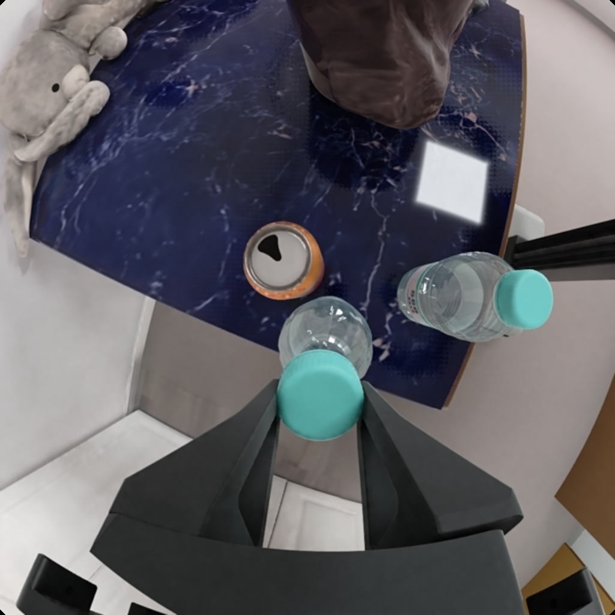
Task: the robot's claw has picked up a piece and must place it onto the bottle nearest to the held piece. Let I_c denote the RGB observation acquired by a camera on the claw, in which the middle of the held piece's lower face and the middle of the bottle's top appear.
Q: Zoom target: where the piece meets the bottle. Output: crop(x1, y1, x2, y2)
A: crop(240, 320, 380, 460)
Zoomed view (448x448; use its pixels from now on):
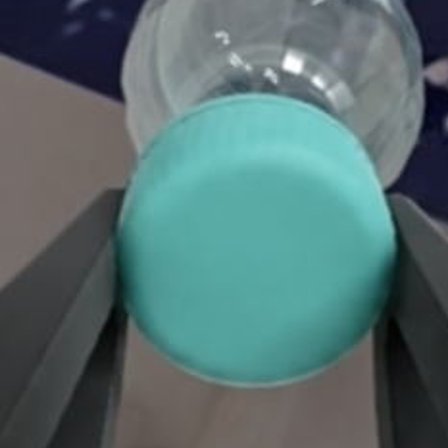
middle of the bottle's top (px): (263, 144)
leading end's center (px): (253, 216)
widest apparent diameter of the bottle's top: 202 px
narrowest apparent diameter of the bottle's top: 192 px
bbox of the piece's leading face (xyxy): [124, 93, 380, 328]
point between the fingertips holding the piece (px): (253, 231)
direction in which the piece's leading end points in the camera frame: [0.02, -0.12, 0.99]

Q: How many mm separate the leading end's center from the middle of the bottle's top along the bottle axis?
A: Unclear from nearly end-on: roughly 30 to 46 mm. A side view would help.
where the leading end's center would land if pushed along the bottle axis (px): (265, 144)

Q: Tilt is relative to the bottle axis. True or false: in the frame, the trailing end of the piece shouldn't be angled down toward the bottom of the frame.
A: True

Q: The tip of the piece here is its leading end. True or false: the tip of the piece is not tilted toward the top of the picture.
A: False

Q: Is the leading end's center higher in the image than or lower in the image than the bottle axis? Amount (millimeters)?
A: 0.0 mm

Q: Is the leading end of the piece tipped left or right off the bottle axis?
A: left
